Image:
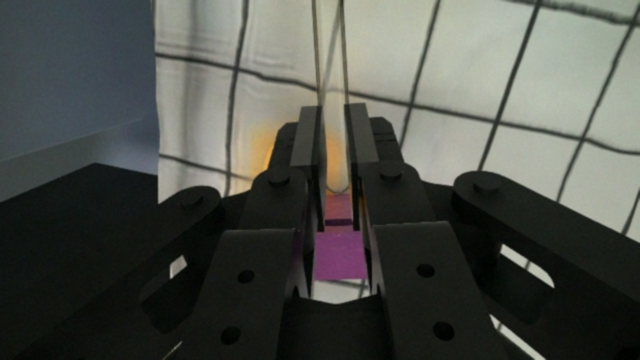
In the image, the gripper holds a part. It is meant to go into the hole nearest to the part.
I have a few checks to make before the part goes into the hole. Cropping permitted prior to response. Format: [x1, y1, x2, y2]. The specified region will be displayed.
[270, 80, 460, 270]
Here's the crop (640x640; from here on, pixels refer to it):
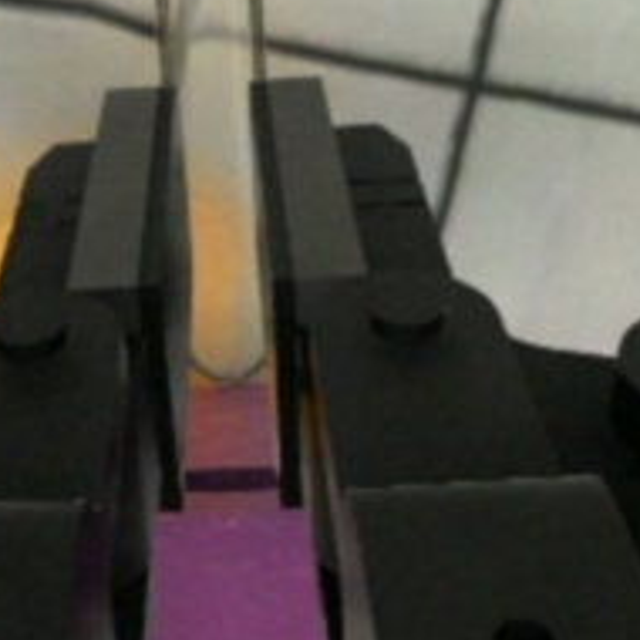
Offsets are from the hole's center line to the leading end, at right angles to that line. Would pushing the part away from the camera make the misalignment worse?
No
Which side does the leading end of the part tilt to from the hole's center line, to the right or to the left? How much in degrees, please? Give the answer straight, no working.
0°
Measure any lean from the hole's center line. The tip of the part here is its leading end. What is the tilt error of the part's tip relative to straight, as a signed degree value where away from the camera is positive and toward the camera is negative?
+5°
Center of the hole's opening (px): [234, 479]
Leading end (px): [230, 381]
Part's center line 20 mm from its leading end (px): [220, 204]
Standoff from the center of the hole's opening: 1.42 cm
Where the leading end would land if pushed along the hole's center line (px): [236, 499]
